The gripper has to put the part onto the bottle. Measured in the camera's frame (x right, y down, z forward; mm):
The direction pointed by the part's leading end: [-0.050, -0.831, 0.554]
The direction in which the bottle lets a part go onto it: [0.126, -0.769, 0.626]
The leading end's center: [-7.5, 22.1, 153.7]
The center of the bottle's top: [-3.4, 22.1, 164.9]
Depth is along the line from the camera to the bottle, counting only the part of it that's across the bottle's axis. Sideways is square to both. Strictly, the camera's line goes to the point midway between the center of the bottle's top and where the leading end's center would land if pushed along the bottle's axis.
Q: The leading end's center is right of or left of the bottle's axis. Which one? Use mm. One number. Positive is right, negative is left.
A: -4

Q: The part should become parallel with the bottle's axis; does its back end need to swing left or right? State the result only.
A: left

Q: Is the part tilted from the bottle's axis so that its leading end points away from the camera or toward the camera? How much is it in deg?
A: 4 degrees toward

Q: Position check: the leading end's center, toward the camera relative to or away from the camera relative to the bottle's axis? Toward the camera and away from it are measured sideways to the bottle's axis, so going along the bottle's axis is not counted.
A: toward
